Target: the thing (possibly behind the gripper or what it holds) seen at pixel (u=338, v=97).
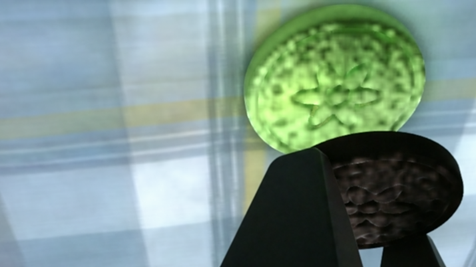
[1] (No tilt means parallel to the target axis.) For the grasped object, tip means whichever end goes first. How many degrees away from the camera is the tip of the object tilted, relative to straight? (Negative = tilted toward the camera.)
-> -11°

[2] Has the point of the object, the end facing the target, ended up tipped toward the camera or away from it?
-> Toward the camera

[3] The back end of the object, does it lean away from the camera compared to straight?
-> Yes

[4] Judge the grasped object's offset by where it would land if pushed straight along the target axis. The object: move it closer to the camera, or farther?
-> Closer

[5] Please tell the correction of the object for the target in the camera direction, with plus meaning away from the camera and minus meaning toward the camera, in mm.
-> -3.8 mm

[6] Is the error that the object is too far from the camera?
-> Yes

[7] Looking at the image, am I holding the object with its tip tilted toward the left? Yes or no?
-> No

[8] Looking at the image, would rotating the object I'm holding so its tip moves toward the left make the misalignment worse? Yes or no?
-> No

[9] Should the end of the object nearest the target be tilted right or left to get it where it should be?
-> left
